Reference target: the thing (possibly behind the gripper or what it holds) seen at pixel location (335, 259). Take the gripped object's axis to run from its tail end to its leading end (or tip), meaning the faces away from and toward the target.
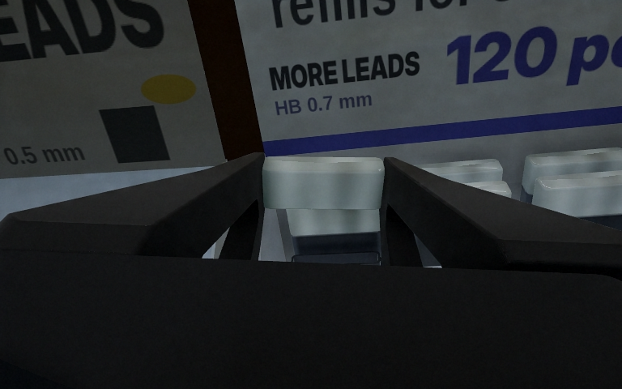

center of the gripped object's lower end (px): (322, 201)
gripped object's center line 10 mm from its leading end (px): (322, 169)
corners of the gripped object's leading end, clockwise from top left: (264, 192), (378, 193), (382, 210), (262, 209)
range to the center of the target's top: 16.3 cm
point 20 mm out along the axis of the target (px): (329, 211)
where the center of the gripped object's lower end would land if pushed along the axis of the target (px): (333, 292)

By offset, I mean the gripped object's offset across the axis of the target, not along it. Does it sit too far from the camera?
No.

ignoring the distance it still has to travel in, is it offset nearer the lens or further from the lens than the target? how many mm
nearer the lens, 15.3 mm

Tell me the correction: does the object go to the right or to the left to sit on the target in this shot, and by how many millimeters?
To the right, 1.9 millimeters

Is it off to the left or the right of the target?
left

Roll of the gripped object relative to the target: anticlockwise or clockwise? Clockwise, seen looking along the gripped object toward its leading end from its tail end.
anticlockwise

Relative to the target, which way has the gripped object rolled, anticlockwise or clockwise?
anticlockwise

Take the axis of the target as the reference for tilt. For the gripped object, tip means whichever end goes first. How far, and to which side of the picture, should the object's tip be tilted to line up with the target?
7° to the right

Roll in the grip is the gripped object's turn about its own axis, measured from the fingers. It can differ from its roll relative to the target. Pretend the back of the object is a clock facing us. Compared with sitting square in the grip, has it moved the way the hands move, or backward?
It has moved backward, 2°.

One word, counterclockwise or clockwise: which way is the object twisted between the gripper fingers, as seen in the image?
counterclockwise
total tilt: 7°
